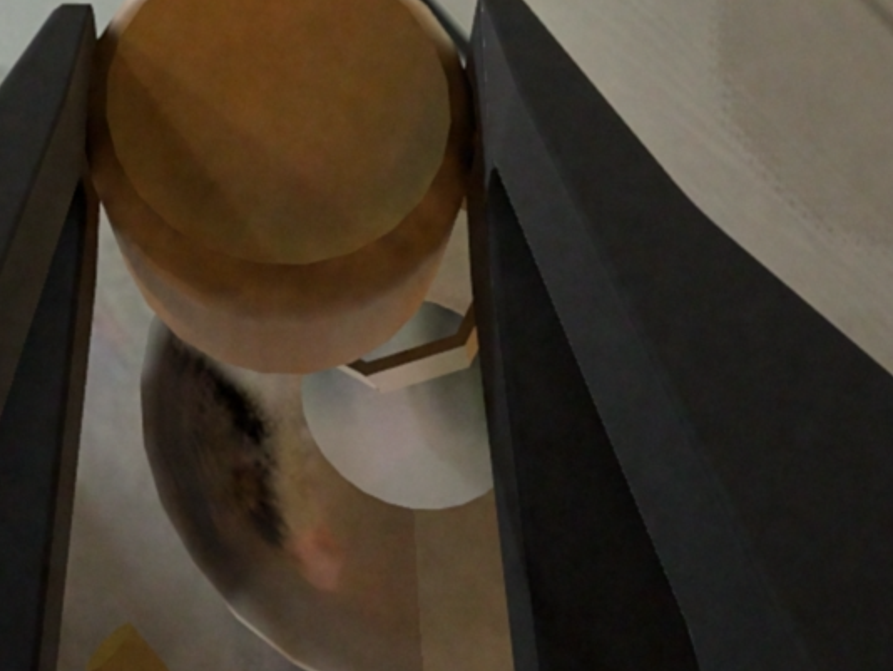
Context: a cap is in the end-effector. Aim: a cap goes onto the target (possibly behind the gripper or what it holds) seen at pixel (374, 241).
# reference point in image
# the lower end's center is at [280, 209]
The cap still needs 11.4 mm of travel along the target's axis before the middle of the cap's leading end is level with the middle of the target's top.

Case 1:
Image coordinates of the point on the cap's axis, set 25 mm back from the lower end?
[294, 115]
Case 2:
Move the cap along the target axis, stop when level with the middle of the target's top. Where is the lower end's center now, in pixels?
[295, 230]
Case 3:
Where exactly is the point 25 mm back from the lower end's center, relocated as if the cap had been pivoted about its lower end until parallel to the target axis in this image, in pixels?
[236, 150]
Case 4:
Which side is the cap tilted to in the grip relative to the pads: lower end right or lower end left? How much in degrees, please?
left, 2°
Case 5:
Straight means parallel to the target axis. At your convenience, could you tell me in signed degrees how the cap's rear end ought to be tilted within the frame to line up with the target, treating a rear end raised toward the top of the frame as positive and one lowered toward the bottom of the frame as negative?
-7°
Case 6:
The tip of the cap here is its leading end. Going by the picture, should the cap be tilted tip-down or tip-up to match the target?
tip-up
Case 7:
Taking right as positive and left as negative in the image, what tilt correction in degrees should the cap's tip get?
11°
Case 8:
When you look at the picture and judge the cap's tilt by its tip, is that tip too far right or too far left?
The tip is too far left.
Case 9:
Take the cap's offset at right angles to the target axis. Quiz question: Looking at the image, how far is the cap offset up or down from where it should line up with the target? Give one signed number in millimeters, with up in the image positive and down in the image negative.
+1.6 mm
